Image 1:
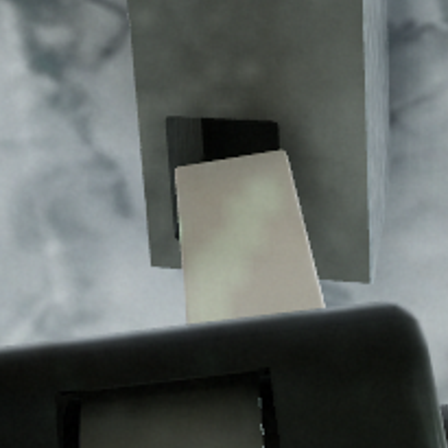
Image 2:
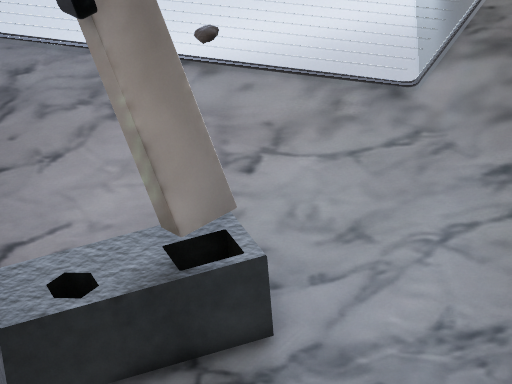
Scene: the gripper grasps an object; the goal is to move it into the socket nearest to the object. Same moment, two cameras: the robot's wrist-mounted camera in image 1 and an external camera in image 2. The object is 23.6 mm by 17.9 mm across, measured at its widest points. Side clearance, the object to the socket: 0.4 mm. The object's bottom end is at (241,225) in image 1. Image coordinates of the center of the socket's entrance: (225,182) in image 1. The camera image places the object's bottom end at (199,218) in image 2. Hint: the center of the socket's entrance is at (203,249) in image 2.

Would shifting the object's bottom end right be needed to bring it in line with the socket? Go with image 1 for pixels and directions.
no
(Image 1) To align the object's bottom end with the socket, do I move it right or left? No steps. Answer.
left
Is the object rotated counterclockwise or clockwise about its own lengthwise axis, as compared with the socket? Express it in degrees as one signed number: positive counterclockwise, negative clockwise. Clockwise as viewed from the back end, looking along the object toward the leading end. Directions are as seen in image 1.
+7
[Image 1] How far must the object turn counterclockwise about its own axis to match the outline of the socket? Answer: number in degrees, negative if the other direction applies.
-7
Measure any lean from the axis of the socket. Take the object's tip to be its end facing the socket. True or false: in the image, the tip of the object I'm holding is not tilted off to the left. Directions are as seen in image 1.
False
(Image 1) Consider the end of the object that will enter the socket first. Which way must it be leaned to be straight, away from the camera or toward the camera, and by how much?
Toward the camera, 15°
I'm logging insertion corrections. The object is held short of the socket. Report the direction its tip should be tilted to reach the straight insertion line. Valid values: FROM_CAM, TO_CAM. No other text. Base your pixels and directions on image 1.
TO_CAM
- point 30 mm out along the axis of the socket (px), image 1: (191,289)
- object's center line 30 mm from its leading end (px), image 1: (254,306)
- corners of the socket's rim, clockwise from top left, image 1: (164,115), (278,121), (284,247), (174,239)
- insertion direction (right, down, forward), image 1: [0.26, -0.40, 0.88]
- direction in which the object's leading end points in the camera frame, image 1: [0.04, -0.21, 0.98]
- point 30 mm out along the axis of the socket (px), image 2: (195,175)
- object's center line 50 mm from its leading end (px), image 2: (149,91)
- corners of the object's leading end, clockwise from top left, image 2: (161,228), (217,198), (238,208), (181,238)
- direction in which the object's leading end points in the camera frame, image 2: [0.34, 0.88, 0.35]
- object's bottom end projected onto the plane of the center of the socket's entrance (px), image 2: (202,243)
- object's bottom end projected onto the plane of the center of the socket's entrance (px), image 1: (251,190)
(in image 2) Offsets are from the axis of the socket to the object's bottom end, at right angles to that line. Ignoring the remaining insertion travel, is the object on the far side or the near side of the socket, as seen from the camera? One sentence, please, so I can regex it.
It is on the far side.
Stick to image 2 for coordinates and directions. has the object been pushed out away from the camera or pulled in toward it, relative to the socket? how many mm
pushed out away from the camera, 4.6 mm
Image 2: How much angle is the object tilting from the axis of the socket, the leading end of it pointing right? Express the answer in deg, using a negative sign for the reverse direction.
+15
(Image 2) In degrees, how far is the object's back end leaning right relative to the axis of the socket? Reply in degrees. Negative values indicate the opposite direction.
-15
